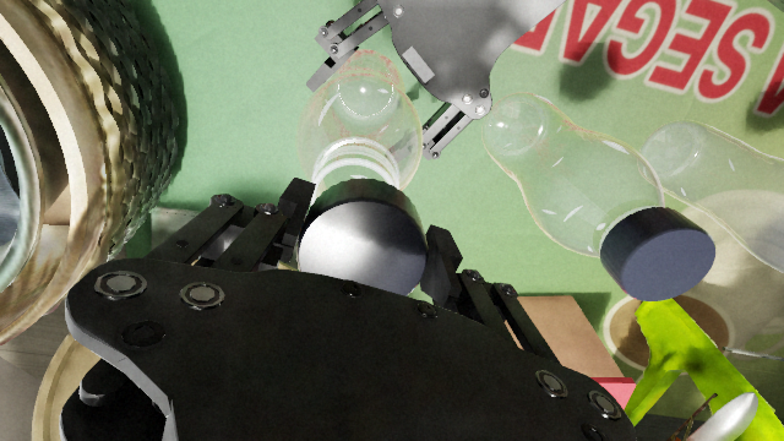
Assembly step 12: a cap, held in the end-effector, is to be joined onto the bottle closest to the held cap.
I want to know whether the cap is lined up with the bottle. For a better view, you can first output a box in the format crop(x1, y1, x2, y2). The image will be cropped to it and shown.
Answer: crop(260, 120, 470, 330)
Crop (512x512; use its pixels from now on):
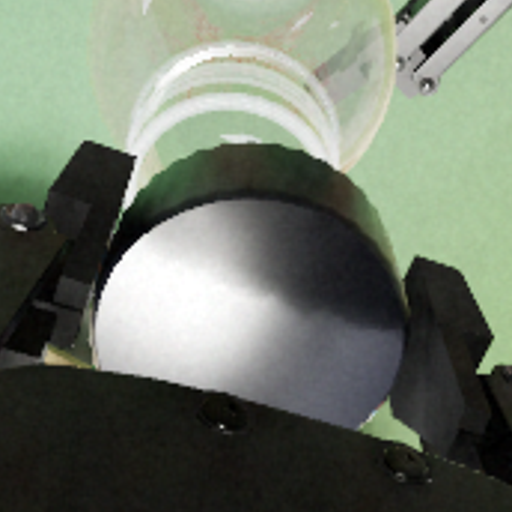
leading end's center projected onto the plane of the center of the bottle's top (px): (255, 221)
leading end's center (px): (252, 277)
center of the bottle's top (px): (229, 198)
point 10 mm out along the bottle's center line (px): (226, 230)
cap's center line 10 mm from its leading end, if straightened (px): (250, 318)
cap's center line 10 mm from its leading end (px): (251, 311)

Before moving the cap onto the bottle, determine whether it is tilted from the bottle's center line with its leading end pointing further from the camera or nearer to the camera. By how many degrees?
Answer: 5.5 degrees further

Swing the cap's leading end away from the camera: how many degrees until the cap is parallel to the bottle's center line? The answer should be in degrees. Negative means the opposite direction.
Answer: -5.5
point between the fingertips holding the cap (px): (262, 263)
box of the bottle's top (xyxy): [120, 96, 337, 290]

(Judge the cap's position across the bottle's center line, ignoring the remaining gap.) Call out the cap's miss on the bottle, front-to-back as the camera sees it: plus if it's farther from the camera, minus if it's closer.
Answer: +3.6 mm

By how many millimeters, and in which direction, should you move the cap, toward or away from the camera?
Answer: 3.6 mm toward the camera

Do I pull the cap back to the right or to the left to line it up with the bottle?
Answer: left

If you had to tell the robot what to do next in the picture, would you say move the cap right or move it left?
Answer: I'd say move it left.
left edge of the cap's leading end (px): (108, 268)
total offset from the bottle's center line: 5.5 mm
